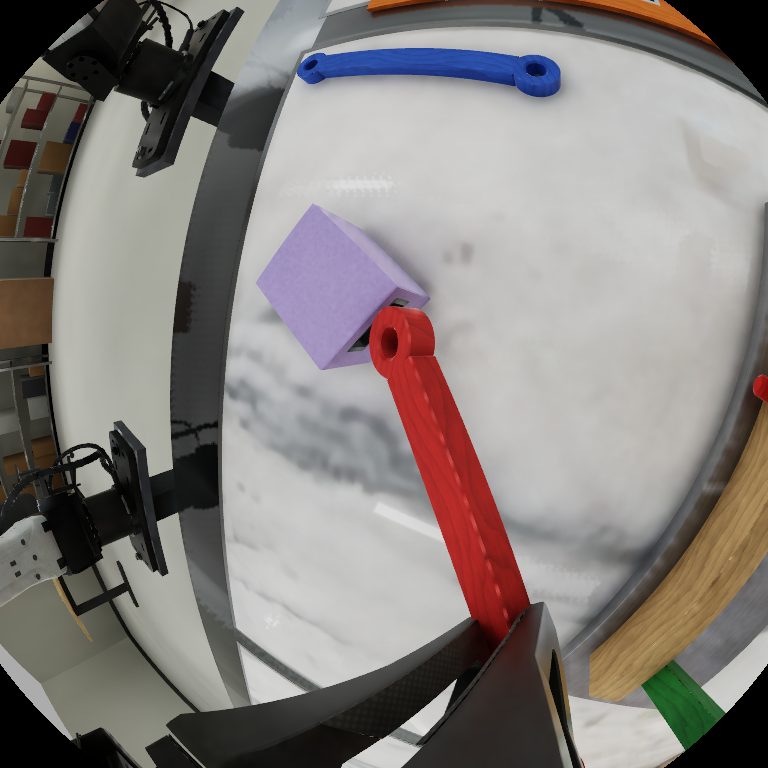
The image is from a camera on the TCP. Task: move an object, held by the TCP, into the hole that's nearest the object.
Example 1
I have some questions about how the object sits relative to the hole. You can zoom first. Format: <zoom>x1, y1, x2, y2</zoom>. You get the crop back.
<zoom>280, 200, 630, 550</zoom>
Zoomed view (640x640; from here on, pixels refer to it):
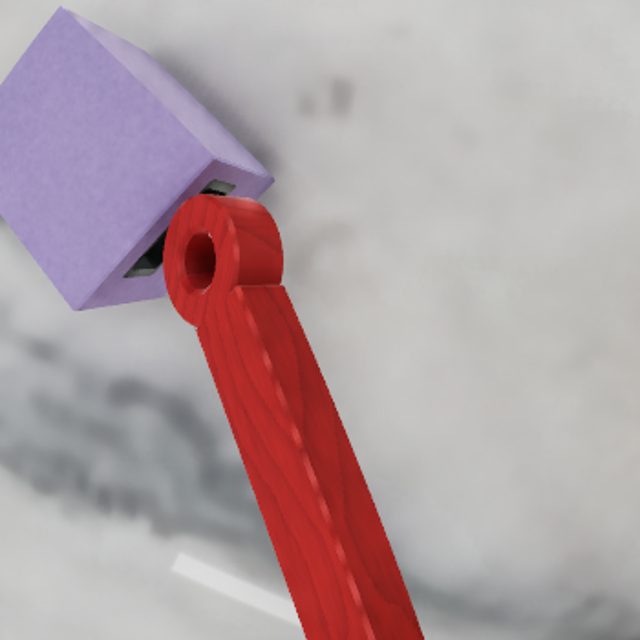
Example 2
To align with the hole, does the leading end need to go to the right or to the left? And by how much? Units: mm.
5.3 mm left
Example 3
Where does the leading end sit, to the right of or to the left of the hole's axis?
right
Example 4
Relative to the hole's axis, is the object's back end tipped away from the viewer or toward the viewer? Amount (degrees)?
15° toward
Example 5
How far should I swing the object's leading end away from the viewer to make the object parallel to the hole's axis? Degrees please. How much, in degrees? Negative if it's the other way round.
-15
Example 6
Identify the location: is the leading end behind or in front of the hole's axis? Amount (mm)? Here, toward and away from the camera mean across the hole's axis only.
13.2 mm in front
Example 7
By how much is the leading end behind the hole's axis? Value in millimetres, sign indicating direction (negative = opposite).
-13.2
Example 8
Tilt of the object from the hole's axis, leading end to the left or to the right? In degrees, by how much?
17° right
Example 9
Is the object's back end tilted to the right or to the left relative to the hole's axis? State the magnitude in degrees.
17° left
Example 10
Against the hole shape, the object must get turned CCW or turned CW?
CW
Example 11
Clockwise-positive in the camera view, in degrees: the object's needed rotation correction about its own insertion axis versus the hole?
24°
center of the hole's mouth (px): (179, 230)
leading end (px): (199, 210)
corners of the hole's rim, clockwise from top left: (206, 188), (227, 193), (156, 268), (131, 270)
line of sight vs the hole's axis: 71°
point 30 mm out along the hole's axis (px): (278, 345)
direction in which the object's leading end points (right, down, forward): [-0.31, -0.87, 0.38]
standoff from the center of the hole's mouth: 4.1 mm
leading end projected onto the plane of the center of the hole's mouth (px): (185, 194)
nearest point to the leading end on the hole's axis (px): (192, 245)
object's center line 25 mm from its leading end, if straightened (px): (292, 317)
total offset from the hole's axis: 14.2 mm
